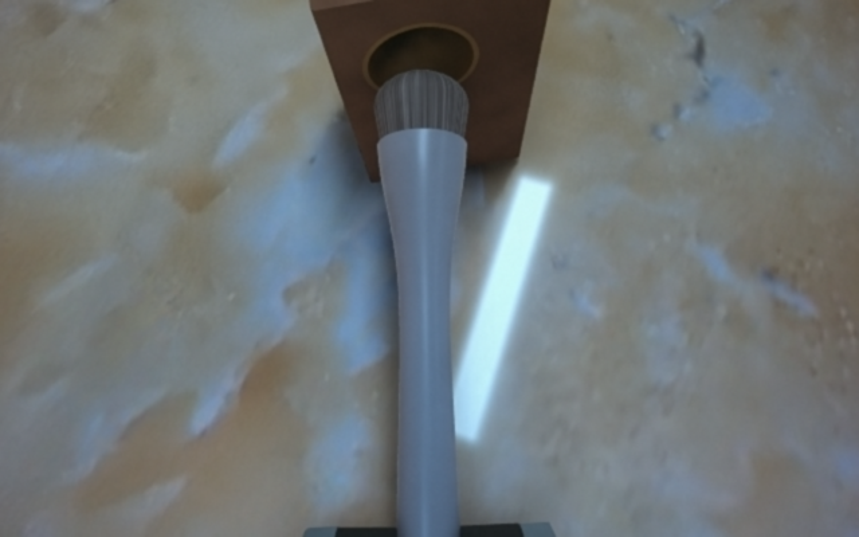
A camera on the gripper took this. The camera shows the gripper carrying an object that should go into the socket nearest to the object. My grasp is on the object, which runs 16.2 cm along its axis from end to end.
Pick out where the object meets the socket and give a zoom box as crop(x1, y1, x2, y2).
crop(130, 0, 660, 530)
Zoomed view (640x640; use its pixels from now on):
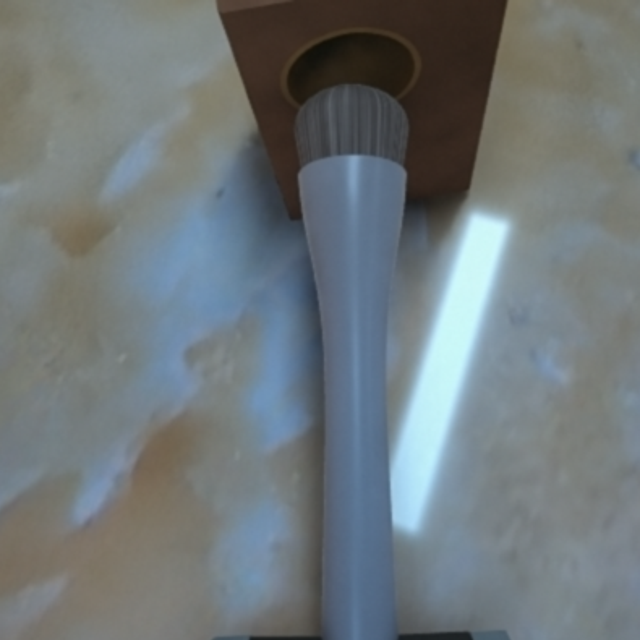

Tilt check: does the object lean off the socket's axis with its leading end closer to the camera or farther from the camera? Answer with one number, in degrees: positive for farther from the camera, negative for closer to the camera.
-10

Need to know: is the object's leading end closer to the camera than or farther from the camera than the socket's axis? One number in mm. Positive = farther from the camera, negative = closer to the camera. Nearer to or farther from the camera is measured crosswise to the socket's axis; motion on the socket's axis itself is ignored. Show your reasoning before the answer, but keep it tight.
Leading end at (351, 92), socket at (351, 77)
Gap along the axis ≈ 0.7 mm
Pushed straight in, it lands at (350, 88)
Its miss has a component of 11.2 px farther from the camera
Scale that way ≈ 4.71 px/mm
Offset = 11.2 / 4.71 = 2.4 mm
Answer: 2.4
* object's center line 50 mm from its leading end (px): (356, 430)
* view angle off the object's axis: 60°
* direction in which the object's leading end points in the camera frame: [-0.02, -0.99, 0.16]
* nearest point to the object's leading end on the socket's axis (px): (352, 81)
